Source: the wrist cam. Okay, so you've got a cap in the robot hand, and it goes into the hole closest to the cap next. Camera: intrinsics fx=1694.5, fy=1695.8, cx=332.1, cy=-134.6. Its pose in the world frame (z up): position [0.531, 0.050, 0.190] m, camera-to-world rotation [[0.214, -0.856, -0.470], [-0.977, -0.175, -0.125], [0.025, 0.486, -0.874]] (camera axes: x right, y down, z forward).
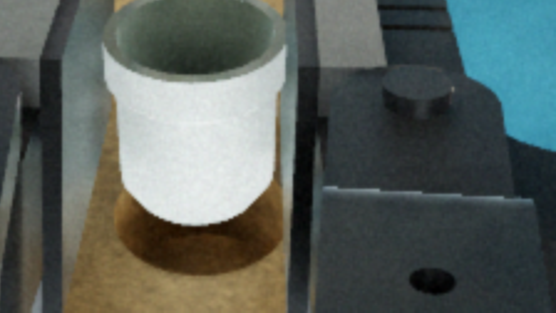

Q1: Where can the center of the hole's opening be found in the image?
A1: (202, 212)

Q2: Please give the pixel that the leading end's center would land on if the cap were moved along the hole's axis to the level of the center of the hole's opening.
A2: (197, 196)

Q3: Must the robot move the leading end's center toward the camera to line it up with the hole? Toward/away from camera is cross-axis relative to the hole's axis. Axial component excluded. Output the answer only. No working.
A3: yes

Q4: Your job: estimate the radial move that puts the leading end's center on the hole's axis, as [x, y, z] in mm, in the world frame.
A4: [0.1, -0.5, 2.3]

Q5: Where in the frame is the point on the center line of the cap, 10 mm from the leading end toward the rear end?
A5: (197, 96)

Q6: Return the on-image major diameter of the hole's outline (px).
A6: 177

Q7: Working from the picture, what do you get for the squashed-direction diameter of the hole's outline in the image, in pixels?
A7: 120

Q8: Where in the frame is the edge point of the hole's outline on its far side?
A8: (202, 155)

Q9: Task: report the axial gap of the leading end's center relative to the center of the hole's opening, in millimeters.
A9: 1.4

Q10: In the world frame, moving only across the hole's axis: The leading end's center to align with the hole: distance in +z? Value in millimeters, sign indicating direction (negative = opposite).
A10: 2.3

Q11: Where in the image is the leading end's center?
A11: (197, 185)

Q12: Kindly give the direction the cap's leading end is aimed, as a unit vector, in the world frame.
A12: [-0.98, -0.19, 0.07]

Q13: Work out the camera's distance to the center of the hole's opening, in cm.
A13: 16.3 cm

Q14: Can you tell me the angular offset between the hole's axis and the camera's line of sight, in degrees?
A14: 49

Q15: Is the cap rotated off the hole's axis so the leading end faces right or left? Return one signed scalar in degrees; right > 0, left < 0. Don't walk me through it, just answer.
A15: 0

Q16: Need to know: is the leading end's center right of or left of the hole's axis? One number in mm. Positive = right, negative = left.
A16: -0.4

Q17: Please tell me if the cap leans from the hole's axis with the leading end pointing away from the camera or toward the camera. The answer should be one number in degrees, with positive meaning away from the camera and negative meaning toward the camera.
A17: -4
